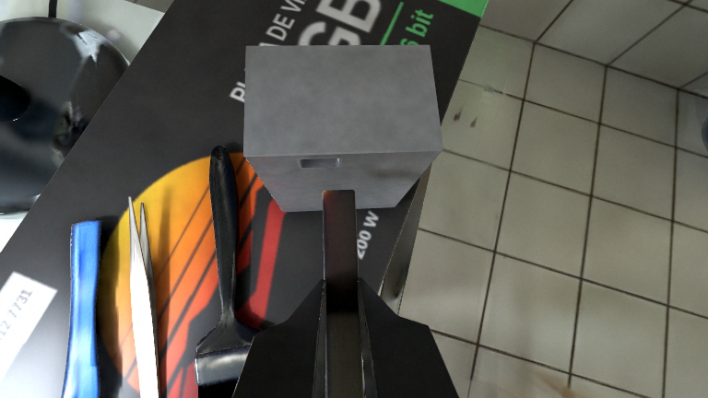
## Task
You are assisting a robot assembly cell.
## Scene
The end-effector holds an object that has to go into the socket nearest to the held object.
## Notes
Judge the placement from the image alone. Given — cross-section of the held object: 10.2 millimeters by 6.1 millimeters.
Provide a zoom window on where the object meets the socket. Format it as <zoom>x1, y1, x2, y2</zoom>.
<zoom>220, 130, 440, 350</zoom>
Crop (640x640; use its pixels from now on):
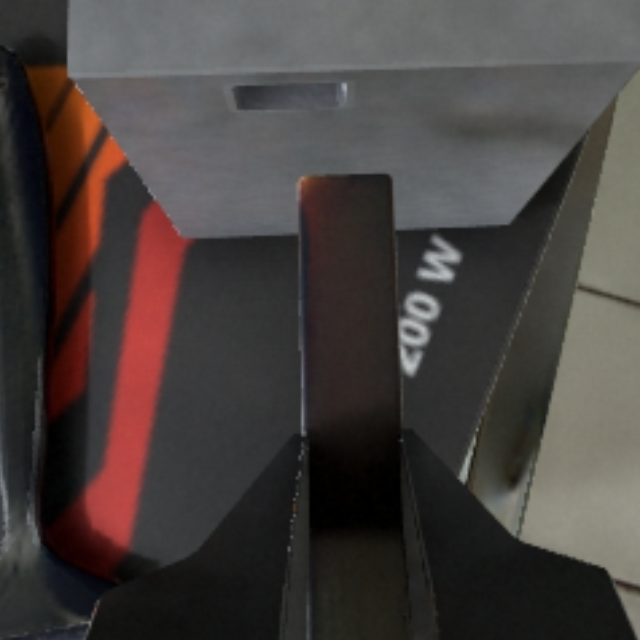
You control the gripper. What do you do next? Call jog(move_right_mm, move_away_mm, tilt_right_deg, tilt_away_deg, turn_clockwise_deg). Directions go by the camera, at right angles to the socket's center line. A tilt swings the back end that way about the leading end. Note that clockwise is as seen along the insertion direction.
jog(-5.5, -4.5, 1, 0, 2)
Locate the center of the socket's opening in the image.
(290, 97)
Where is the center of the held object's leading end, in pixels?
(345, 179)
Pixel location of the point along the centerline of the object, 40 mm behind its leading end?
(357, 567)
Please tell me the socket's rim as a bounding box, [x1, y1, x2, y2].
[230, 82, 347, 111]
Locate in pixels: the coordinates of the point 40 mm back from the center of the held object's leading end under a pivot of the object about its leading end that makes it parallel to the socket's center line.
(364, 566)
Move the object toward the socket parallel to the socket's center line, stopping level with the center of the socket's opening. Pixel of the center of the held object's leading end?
(342, 109)
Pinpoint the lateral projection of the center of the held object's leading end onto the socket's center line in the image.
(293, 170)
